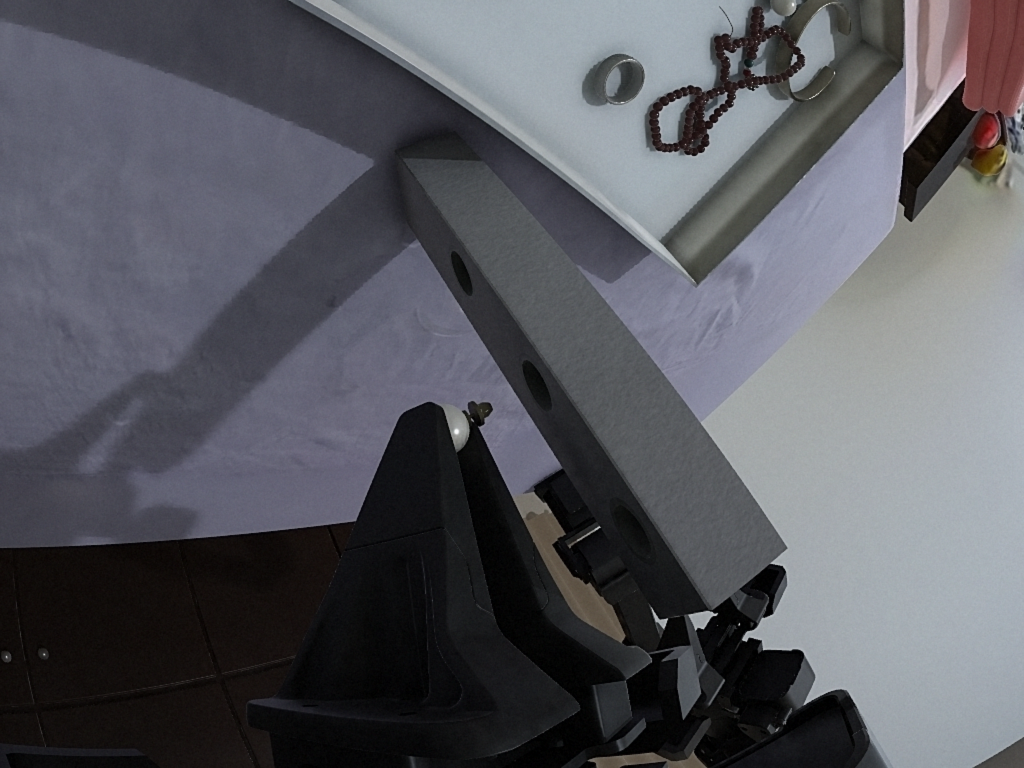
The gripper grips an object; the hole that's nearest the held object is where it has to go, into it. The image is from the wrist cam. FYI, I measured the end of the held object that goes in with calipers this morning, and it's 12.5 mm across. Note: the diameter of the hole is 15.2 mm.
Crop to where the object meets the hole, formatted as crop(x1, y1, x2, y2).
crop(410, 350, 570, 510)
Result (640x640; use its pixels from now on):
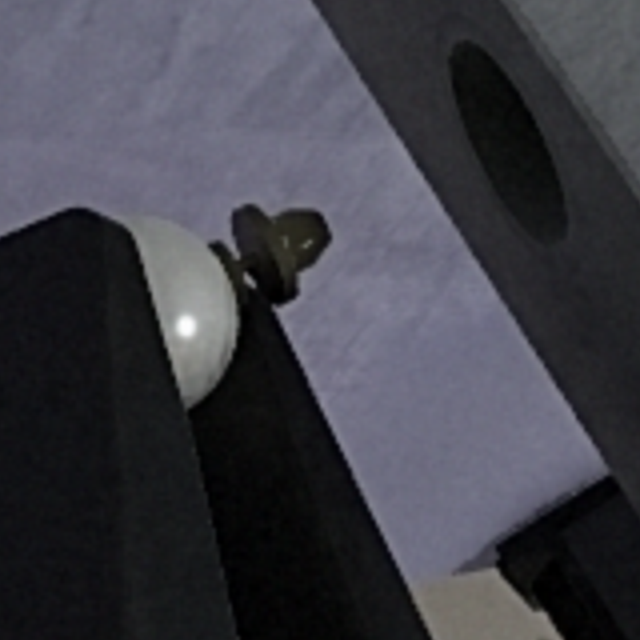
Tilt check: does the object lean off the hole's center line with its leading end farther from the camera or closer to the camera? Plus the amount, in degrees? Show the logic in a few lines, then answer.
Leading end at (324, 225)
10 mm back along its center line: (188, 292)
If it were straight, that would be at (184, 293)
The difference has a component of 2.7 px closer to the camera
At about 1.94 px/mm, that's 2.7 / 1.94 = 1.4 mm
Its tail end leans asin(1.4 / 10) = 8° that way, so its leading end points farther from the camera
Final answer: 8° farther
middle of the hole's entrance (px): (506, 144)
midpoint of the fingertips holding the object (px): (91, 265)
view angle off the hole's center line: 73°
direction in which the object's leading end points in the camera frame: [0.83, -0.40, 0.38]
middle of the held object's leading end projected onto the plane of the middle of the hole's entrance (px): (503, 138)
